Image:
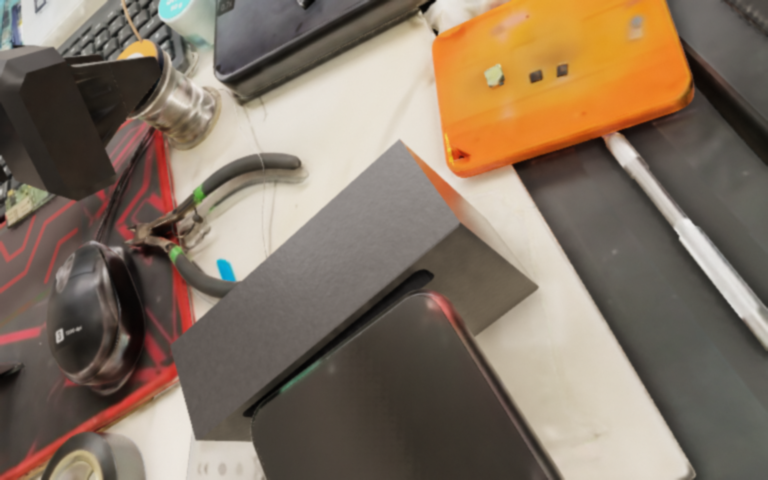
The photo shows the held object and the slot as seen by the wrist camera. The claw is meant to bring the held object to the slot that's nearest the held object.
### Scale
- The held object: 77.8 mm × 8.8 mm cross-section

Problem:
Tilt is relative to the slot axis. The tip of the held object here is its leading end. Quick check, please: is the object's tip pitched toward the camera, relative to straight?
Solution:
Yes
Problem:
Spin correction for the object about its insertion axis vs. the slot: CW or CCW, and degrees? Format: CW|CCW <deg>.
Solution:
CCW 2.0
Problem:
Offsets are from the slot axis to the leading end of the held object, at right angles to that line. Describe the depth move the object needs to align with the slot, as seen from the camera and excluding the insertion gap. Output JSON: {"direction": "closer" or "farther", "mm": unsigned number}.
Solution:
{"direction": "farther", "mm": 3}
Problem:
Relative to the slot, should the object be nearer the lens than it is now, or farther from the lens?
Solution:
Farther
